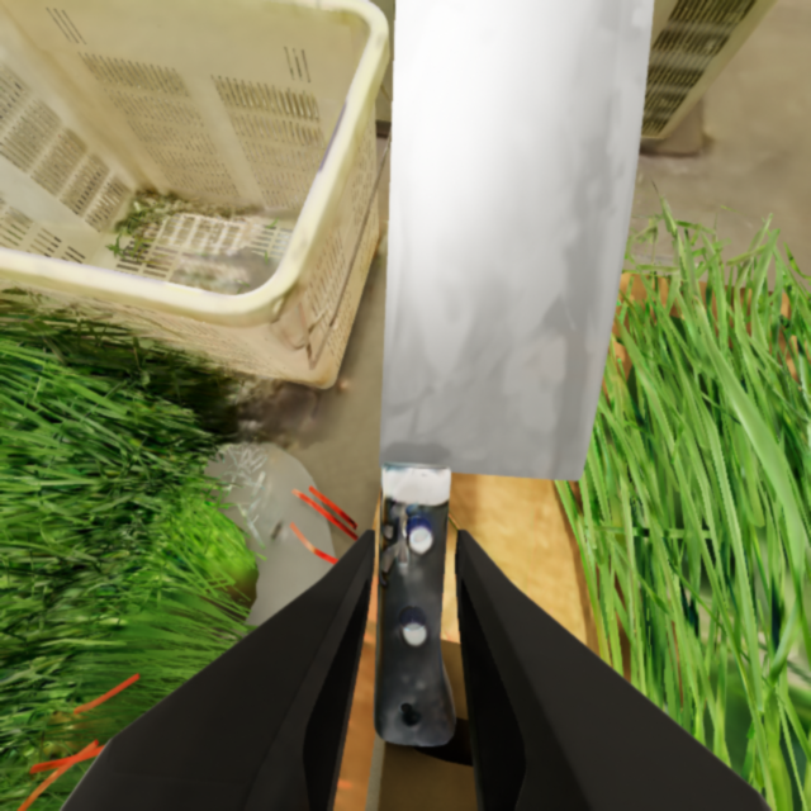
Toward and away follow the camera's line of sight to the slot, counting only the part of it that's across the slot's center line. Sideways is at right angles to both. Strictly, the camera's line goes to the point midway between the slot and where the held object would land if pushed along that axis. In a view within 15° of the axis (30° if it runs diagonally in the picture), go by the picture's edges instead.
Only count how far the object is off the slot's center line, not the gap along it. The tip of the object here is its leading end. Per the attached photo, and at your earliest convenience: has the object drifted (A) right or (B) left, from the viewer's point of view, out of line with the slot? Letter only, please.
B
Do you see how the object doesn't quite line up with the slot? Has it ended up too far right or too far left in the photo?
It's ended up too far left.
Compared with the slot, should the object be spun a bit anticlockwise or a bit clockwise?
clockwise
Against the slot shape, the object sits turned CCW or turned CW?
CCW
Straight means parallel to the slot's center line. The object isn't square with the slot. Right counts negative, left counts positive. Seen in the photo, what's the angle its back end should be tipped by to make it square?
-4°
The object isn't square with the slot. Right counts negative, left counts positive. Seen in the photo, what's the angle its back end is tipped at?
4°
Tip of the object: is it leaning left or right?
Right.
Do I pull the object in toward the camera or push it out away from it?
Push it out away from the camera, 7.8 mm.
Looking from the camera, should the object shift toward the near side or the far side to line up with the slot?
Far side
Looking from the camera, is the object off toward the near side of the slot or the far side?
Near side
